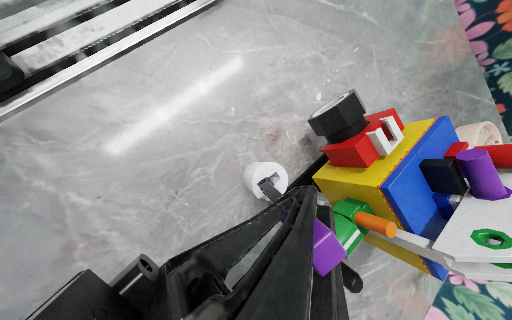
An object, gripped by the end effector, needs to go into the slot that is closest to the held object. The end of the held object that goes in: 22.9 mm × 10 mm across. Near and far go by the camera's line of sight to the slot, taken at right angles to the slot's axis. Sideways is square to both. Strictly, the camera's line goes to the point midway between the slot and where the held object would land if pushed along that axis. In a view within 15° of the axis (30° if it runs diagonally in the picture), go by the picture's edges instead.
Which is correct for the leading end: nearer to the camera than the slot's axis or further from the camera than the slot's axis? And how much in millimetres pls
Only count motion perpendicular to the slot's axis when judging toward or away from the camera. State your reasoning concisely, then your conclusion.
Leading end at [261, 184], slot at [271, 181]
Gap along the axis ≈ 1.8 mm
Pushed straight in, it lands at [261, 184]
Its miss has a component of 8.1 px nearer to the camera
Scale that way ≈ 0.83 px/mm
Offset = 8.1 / 0.83 = 9.8 mm
=> Nearer, 9.8 mm

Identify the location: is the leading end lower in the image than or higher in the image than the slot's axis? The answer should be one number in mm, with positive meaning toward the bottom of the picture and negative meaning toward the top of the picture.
7.5

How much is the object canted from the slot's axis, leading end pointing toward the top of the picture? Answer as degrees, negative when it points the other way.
8

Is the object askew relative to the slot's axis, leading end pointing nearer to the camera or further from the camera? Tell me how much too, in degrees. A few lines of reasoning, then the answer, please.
Leading end at [261, 184]
50 mm back along its center line: [274, 200]
If it were straight, that would be at [282, 194]
The difference has a component of 4.9 px nearer to the camera
At about 1.15 px/mm, that's 4.9 / 1.15 = 4.3 mm
Its tail end leans asin(4.3 / 50) = 5° that way, so its leading end points further from the camera
=> Further, 5°
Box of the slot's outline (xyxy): [260, 171, 281, 191]
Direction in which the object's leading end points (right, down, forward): [-0.16, -0.08, 0.98]
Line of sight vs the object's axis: 18°
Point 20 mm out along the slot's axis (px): [278, 183]
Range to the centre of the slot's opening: 17.4 cm
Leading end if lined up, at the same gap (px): [271, 181]
